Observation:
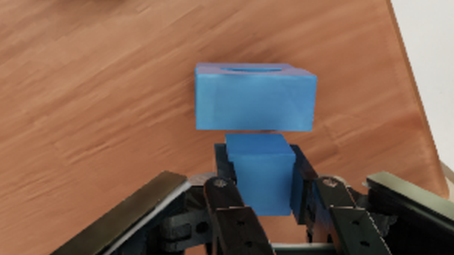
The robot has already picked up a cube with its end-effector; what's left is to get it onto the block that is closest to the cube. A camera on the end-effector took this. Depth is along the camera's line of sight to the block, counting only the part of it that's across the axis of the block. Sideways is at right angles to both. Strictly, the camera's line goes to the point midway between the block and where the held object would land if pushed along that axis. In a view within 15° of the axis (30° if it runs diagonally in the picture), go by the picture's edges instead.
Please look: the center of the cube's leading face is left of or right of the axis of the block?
left
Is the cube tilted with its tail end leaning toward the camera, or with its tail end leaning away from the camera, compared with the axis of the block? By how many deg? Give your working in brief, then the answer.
If it were straight, the cube would be seen about 23° from end-on
It's seen about 25° from end-on
Its tail end leans 25 - 23 = 2° away from the camera, so its leading end points toward the camera
Answer: away, 2 degrees
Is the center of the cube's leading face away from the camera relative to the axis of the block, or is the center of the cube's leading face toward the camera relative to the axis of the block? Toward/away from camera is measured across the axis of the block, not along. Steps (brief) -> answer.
Leading end at (252, 160), block at (255, 103)
Gap along the axis ≈ 4.8 mm
Pushed straight on, it lands at (251, 156)
Its miss has a component of 48.7 px away from the camera
Scale that way ≈ 1.84 px/mm
Offset = 48.7 / 1.84 = 26.5 mm
Answer: away
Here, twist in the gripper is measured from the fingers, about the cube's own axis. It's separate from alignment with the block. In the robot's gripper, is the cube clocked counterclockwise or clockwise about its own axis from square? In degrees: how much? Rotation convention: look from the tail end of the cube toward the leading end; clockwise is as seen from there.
counterclockwise, 1 degree
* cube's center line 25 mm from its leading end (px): (259, 182)
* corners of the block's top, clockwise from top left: (195, 73), (318, 75), (312, 132), (195, 130)
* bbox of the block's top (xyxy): [195, 73, 318, 132]
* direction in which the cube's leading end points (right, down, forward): [-0.03, -0.31, 0.95]
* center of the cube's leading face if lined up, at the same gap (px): (256, 105)
